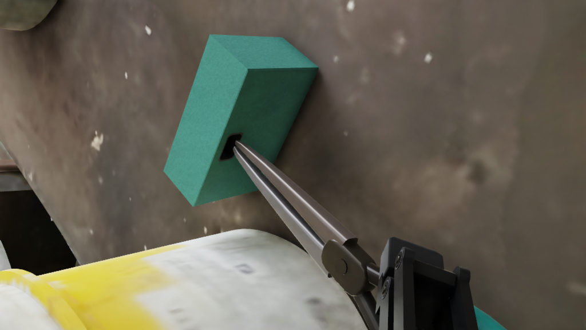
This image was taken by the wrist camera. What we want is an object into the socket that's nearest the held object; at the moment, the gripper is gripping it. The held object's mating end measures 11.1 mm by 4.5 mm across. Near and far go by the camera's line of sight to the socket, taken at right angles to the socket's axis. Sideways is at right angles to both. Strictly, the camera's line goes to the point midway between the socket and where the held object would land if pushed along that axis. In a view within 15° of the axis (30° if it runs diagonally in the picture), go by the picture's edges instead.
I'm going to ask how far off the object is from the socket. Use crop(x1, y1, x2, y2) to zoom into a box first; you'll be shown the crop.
crop(190, 100, 320, 230)
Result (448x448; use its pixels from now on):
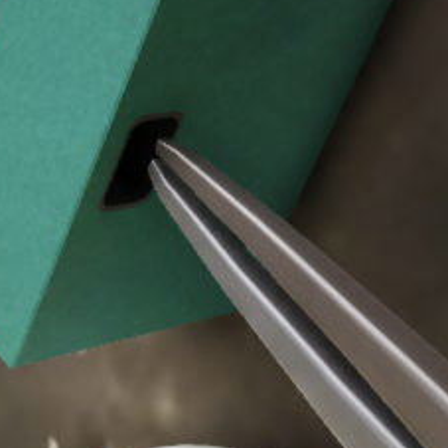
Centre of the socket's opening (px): [140, 162]
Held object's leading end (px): [158, 154]
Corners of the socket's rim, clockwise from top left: [134, 122], [182, 115], [146, 200], [100, 208]
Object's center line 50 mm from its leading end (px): [364, 371]
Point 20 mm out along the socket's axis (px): [225, 251]
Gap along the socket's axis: 0.0047 m
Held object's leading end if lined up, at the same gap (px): [160, 182]
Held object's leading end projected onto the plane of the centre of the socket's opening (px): [138, 134]
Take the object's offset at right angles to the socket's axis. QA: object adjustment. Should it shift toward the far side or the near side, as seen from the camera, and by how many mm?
Far side, 5.4 mm
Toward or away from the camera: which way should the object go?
Away from the camera
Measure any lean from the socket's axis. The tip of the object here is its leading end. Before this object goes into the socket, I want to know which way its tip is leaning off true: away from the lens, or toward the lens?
Away from the lens
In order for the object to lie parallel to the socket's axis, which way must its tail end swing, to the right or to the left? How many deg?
0°
